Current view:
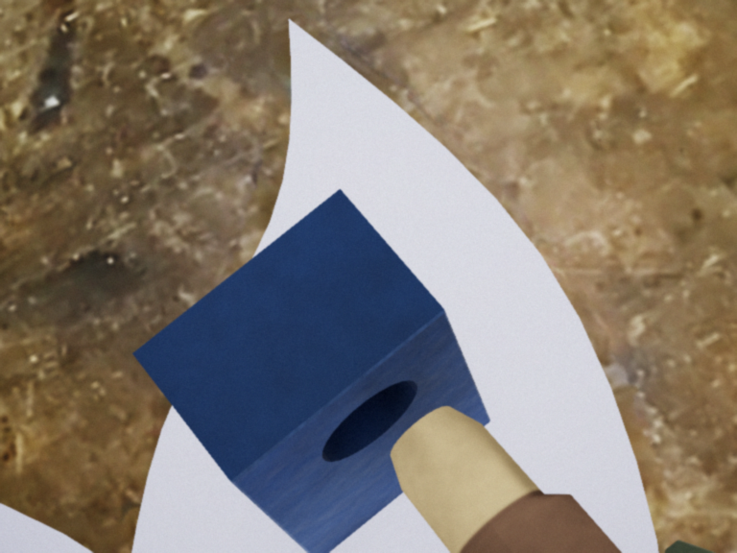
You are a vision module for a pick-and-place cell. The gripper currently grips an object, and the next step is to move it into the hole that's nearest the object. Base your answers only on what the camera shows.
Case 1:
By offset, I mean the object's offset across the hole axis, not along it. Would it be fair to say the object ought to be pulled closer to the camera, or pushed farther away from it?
pushed
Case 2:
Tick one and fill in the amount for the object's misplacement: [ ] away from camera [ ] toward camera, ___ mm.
Toward camera, 5.1 mm
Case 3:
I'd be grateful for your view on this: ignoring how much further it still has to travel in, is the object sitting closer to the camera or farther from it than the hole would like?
closer
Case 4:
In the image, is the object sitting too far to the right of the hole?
Yes
